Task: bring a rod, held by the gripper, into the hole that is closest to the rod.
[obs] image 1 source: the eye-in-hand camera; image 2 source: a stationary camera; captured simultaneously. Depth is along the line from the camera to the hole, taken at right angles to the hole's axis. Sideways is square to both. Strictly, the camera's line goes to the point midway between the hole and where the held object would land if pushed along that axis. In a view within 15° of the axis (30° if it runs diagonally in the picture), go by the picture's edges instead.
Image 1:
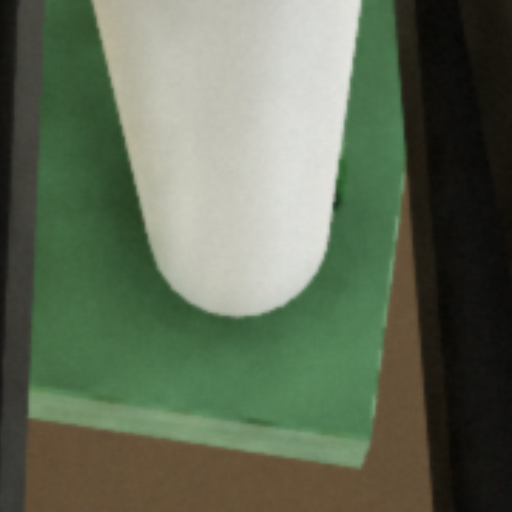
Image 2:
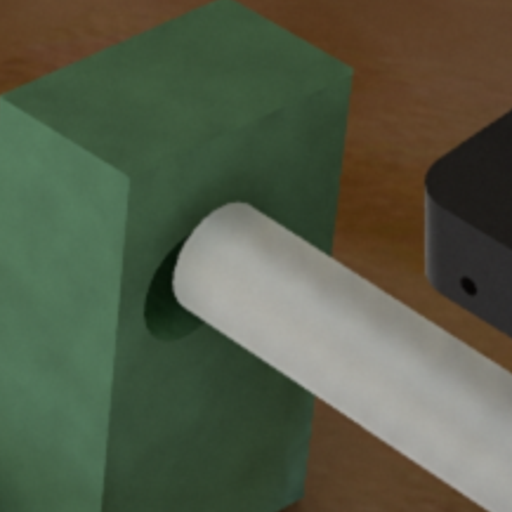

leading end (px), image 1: [239, 225]
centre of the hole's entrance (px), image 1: [255, 165]
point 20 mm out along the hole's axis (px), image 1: [252, 112]
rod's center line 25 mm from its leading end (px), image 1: [236, 158]
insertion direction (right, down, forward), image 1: [-0.01, 0.39, 0.92]
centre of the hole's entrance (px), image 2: [189, 284]
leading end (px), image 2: [216, 256]
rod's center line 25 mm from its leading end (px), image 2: [343, 339]
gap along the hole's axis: 4.2 mm
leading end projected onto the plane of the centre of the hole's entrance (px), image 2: [195, 243]
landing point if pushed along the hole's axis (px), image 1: [240, 234]
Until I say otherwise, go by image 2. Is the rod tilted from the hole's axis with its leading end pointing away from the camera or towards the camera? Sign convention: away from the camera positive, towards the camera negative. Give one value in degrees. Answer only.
-0.4
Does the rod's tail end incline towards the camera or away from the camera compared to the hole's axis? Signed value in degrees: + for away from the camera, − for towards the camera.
0.4
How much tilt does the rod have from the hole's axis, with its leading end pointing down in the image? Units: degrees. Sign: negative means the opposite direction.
-1.1
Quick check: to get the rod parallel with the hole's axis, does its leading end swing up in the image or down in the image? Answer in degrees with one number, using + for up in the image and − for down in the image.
-1.1
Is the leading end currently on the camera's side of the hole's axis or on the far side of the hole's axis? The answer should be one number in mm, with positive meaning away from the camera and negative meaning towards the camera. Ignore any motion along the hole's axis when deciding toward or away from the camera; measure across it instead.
-4.3
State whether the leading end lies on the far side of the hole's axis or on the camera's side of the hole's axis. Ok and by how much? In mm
4.3 mm to the camera's side
